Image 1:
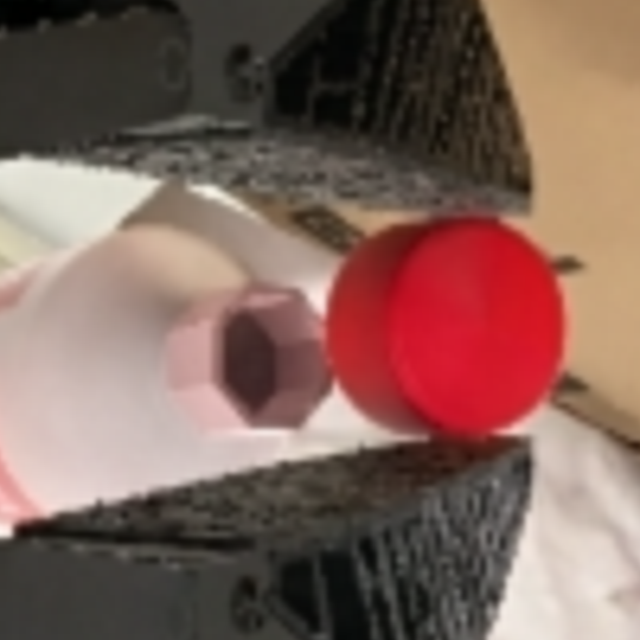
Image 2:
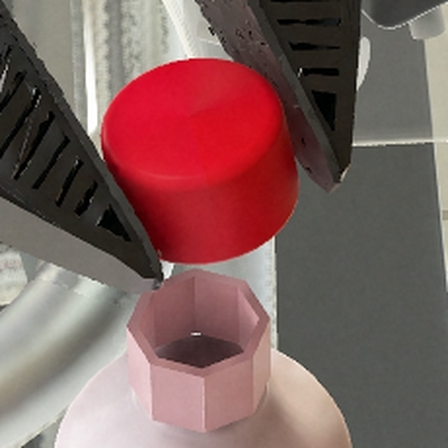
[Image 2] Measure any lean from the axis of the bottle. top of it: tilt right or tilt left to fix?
right
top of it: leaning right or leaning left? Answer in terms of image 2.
left
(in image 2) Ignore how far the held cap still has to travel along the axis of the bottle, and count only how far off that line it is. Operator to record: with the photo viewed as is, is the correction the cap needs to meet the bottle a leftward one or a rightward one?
Leftward
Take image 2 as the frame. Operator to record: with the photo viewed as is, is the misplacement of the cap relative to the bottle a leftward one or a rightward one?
Rightward
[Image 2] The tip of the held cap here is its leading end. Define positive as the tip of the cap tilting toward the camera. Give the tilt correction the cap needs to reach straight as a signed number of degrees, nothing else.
-3
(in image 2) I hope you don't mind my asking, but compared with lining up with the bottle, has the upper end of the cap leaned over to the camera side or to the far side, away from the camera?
Far side
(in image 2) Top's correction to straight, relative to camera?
3° toward the camera.
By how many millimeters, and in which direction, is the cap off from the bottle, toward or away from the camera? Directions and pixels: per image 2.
1.9 mm toward the camera
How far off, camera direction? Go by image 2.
1.9 mm too close to the camera.
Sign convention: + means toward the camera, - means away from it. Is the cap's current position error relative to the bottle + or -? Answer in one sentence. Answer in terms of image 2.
The error is +.
